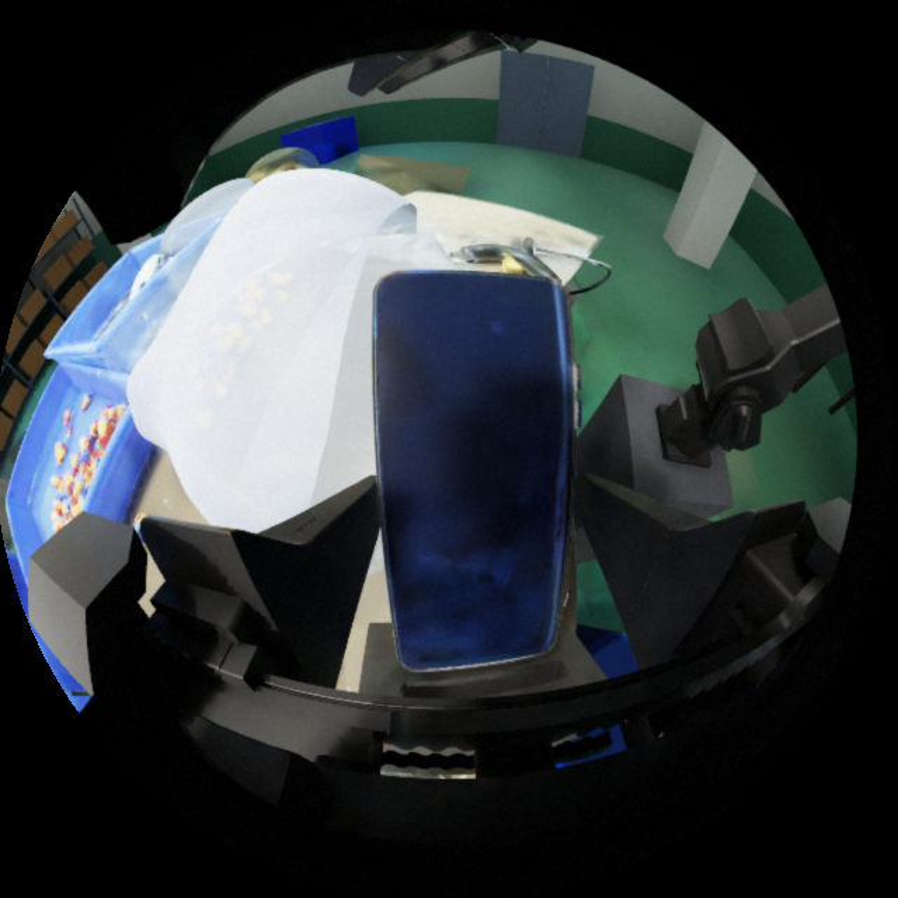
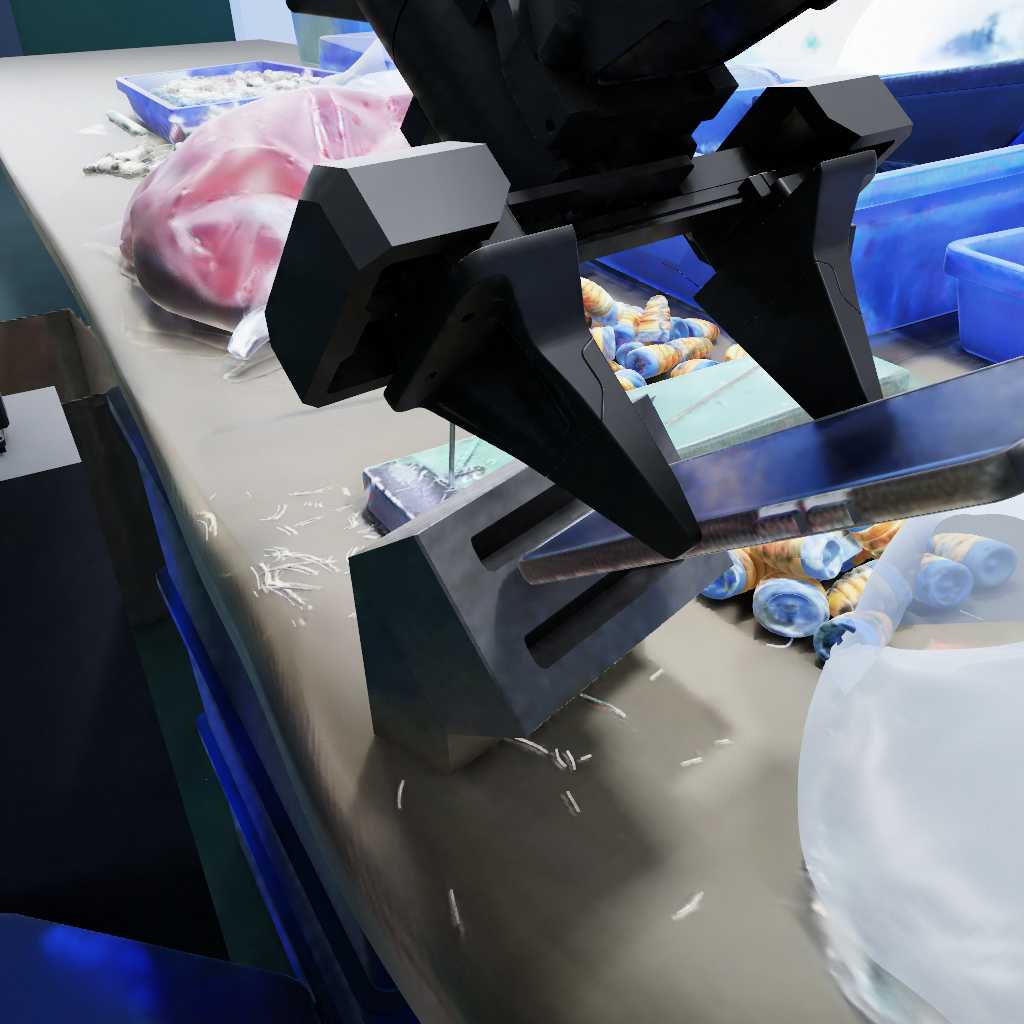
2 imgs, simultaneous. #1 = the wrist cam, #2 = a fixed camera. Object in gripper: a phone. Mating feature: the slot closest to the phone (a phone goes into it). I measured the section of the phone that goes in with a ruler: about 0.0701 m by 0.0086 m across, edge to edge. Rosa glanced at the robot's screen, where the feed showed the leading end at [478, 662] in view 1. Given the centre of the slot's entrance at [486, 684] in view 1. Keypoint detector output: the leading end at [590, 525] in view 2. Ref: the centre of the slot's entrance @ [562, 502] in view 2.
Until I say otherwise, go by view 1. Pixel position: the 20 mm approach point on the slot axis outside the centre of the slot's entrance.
[488, 654]
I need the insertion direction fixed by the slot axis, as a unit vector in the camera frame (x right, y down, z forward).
[0.04, 0.99, 0.12]
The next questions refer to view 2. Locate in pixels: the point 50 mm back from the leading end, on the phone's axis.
[698, 497]
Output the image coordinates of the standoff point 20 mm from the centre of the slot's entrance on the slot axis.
[600, 490]
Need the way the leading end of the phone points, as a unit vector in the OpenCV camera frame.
[-0.52, 0.16, 0.84]
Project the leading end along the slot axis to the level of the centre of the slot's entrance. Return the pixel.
[580, 527]
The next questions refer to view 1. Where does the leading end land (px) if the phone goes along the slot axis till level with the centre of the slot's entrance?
[478, 669]
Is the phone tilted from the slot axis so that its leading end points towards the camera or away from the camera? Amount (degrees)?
0 degrees
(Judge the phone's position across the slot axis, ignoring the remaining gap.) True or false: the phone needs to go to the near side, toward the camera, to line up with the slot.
True
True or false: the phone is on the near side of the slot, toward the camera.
False
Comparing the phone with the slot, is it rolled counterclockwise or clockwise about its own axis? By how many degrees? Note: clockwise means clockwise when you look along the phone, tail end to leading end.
clockwise, 1 degree
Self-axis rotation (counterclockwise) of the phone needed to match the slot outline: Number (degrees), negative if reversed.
+1
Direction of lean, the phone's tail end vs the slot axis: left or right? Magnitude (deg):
right, 1 degree
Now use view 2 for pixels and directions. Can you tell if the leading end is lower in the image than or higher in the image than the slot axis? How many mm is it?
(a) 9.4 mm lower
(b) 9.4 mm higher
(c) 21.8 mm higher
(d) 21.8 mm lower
a
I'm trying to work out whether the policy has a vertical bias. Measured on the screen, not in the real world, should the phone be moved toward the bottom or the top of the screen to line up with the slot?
Top
